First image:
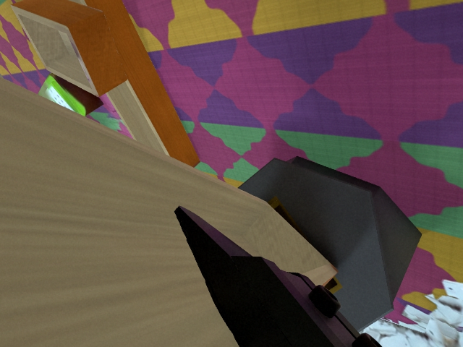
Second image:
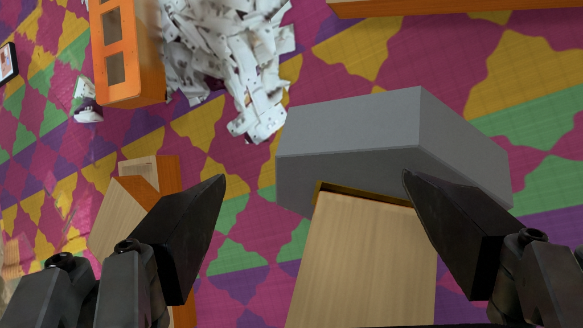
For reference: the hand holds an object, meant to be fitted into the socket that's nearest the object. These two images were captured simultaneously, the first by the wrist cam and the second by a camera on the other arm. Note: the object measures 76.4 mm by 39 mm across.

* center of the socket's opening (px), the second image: (372, 206)
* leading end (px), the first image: (282, 251)
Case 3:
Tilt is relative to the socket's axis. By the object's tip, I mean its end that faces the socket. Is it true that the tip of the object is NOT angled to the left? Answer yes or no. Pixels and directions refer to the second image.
yes
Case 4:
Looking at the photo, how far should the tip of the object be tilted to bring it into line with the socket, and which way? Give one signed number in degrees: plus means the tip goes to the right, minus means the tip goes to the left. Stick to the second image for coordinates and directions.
-3°
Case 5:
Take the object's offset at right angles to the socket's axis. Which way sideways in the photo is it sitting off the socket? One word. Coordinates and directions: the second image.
right
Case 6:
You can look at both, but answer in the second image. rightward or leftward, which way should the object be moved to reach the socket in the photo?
leftward
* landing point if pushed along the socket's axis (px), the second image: (374, 207)
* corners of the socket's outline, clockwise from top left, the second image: (321, 182), (442, 208), (417, 227), (315, 204)
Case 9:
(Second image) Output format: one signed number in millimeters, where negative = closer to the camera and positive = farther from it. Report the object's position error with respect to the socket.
1.2
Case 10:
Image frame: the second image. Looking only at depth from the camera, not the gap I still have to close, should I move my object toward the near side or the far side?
Toward the near side.
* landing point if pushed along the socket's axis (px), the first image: (284, 252)
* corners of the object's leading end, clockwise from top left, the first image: (265, 201), (338, 270), (301, 308), (234, 235)
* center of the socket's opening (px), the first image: (284, 254)
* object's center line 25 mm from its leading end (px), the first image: (274, 252)
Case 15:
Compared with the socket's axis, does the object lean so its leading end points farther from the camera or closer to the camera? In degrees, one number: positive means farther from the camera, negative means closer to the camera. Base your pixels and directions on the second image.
0
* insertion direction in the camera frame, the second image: [0.22, -0.86, 0.47]
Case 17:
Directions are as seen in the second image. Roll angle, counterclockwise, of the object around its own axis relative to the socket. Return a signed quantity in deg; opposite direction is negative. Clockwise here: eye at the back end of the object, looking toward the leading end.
10
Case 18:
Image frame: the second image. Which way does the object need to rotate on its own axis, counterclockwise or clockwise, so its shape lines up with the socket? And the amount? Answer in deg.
10 deg clockwise
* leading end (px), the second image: (374, 211)
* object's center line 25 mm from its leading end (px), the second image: (368, 246)
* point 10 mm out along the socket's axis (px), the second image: (371, 219)
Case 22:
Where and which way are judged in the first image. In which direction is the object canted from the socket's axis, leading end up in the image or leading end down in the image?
up
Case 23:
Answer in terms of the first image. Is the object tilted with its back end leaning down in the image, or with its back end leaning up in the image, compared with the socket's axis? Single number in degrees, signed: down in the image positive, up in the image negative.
2
